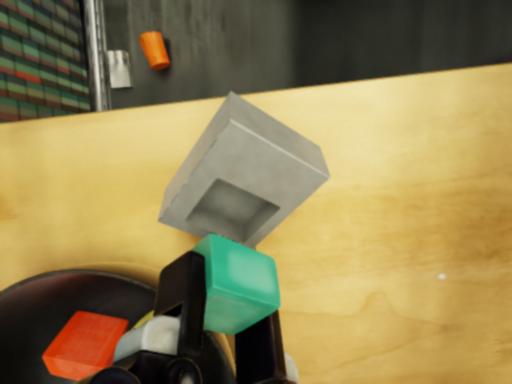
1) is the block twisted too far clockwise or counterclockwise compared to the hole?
clockwise
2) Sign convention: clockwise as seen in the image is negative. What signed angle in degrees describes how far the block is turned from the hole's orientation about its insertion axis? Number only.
-5.5
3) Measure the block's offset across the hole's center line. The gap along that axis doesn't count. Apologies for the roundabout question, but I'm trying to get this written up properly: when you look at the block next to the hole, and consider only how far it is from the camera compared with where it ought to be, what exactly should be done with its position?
Move it farther from the camera
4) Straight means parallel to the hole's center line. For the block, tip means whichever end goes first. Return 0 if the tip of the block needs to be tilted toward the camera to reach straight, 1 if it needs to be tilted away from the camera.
1
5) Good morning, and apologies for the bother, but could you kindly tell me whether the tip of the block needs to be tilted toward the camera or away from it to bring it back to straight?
Away
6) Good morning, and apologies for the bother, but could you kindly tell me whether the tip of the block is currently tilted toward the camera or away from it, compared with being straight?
Toward
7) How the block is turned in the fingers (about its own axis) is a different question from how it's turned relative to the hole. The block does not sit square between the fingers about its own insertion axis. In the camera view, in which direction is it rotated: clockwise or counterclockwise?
Counterclockwise
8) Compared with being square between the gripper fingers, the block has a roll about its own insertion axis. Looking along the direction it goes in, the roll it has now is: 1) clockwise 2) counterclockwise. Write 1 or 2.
2
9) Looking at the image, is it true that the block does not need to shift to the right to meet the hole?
No
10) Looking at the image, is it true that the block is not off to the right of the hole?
Yes
